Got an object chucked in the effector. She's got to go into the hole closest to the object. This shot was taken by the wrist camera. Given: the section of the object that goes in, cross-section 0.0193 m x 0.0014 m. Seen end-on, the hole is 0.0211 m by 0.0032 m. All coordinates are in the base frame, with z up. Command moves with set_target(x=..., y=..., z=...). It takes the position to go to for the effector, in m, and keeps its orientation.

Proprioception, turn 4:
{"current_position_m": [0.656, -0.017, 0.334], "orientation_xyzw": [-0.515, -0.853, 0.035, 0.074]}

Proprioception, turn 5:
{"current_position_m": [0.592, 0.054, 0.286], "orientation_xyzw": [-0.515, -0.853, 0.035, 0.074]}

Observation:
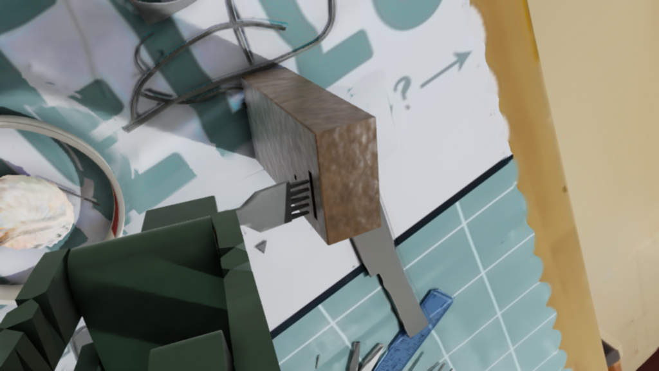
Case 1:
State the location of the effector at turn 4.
[0.656, -0.017, 0.334]
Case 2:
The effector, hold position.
set_target(x=0.592, y=0.054, z=0.286)
